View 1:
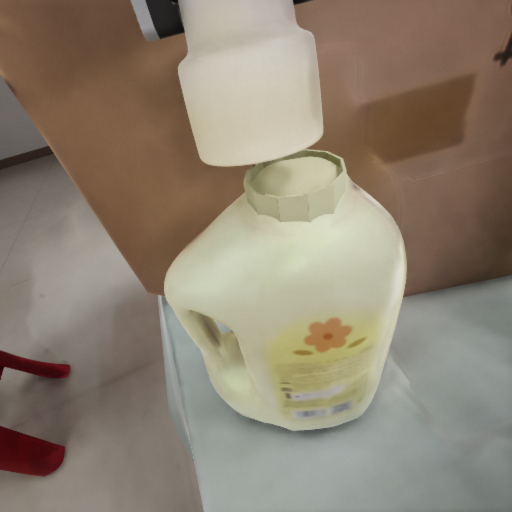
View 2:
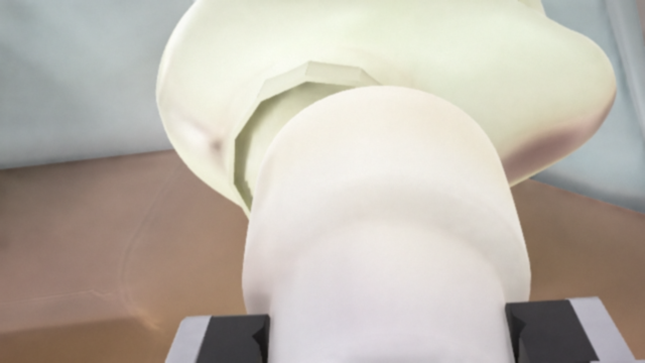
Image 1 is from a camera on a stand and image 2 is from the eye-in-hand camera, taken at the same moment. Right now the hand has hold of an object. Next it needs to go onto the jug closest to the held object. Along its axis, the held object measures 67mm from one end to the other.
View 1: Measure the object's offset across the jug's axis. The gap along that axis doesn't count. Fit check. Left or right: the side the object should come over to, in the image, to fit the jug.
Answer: Right
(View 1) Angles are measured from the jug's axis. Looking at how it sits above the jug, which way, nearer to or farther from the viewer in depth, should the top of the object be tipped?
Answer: Toward the viewer
